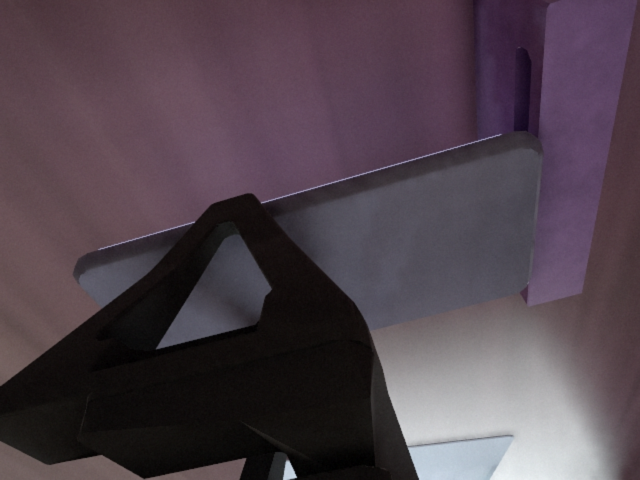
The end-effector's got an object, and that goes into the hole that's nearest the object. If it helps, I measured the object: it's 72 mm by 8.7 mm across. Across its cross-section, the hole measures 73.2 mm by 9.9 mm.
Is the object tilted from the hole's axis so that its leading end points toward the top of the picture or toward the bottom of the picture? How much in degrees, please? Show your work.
Leading end at [534, 218]
50 mm back along its center line: [391, 256]
If it were straight, that would be at [391, 257]
The difference has a component of 0.9 px toward the top of the picture
At about 2.84 px/mm, that's 0.9 / 2.84 = 0.3 mm
Its back end leans asin(0.3 / 50) = 0° that way
So: 0°
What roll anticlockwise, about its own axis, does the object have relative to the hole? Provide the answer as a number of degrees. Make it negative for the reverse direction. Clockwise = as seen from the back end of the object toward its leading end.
-2
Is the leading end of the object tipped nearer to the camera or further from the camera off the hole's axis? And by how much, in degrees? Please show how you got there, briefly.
If it were straight, the object would be seen about 69° from end-on
It's seen about 69° from end-on
Its back end leans 69 - 69 = 0°
So: 0°
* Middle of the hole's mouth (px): [519, 156]
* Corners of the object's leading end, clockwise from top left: [536, 131], [547, 142], [532, 286], [524, 274]
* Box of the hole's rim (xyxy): [511, 46, 530, 237]
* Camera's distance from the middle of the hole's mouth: 16.6 cm
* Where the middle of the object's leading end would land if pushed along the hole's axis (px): [537, 218]
